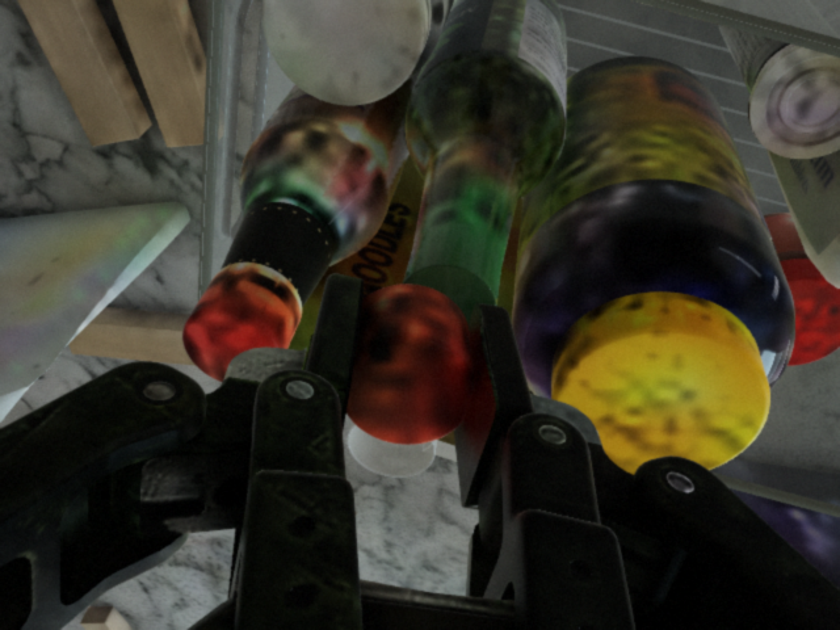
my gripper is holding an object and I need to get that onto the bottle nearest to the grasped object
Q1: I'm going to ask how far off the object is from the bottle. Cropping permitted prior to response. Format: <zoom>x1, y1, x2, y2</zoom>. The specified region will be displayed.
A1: <zoom>230, 140, 530, 440</zoom>
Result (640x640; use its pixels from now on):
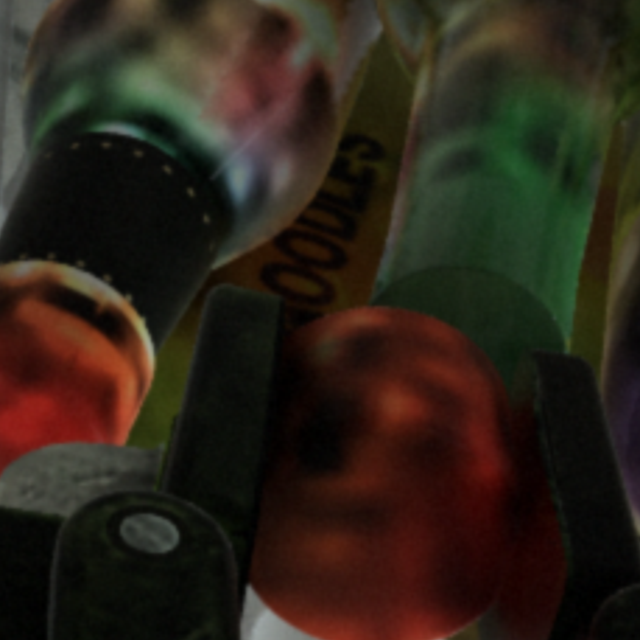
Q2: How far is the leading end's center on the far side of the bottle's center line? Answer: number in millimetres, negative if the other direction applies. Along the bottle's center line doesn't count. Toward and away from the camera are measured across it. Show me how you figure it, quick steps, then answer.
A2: Leading end at (379, 421), bottle at (462, 354)
Gap along the axis ≈ 15.0 mm
Pushed straight on, it lands at (403, 326)
Its miss has a component of 13.4 px toward the camera
Scale that way ≈ 7.96 px/mm
Offset = 13.4 / 7.96 = 1.7 mm
=> -1.7
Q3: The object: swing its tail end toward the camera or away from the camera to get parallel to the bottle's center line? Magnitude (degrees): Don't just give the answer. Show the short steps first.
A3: Leading end at (379, 421)
10 mm back along its center line: (377, 485)
If it were straight, that would be at (360, 492)
The difference has a component of 9.1 px toward the camera
At about 8.39 px/mm, that's 9.1 / 8.39 = 1.1 mm
Its tail end leans asin(1.1 / 10) = 6° that way, so its leading end points away from the camera
=> 6° away
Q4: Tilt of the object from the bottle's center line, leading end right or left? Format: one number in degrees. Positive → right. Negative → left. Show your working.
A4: Leading end at (379, 421)
10 mm back along its center line: (377, 485)
If it were straight, that would be at (360, 492)
The difference has a component of 15.2 px right
At about 11.32 px/mm, that's 15.2 / 11.32 = 1.3 mm
Its tail end leans asin(1.3 / 10) = 7° that way, so its leading end points left
=> -7
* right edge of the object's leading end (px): (509, 441)
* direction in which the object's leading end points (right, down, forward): [0.00, -0.54, 0.84]
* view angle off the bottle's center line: 37°
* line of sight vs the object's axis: 34°
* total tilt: 10°
